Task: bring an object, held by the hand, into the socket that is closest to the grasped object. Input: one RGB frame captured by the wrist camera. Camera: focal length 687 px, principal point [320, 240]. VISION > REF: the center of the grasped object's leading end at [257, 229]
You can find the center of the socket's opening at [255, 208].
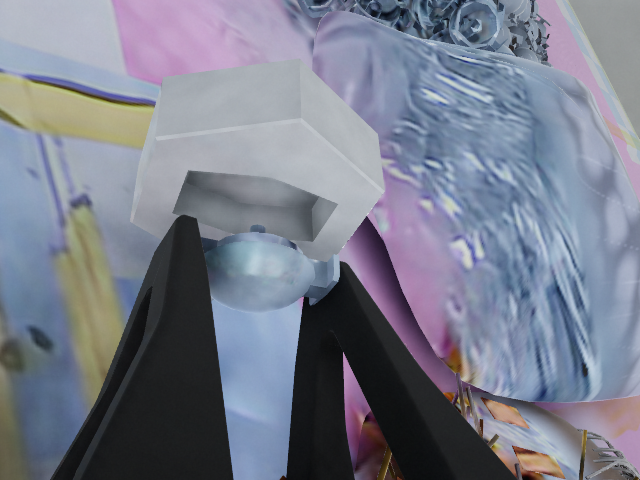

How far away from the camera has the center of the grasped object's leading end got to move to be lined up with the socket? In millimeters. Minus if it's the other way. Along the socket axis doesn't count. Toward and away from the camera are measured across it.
1.6

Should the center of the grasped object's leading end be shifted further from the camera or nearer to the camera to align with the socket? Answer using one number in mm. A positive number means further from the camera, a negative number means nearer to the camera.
1.6

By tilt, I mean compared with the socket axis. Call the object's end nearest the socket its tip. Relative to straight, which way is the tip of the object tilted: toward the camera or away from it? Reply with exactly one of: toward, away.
toward

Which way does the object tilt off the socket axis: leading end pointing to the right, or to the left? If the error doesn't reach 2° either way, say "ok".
ok

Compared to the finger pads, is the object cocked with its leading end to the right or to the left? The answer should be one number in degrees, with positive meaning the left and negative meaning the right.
-1
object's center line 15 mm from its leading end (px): [255, 289]
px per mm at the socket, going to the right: 4.5
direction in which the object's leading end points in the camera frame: [-0.01, -0.84, 0.54]
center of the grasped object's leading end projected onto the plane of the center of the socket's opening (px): [258, 204]
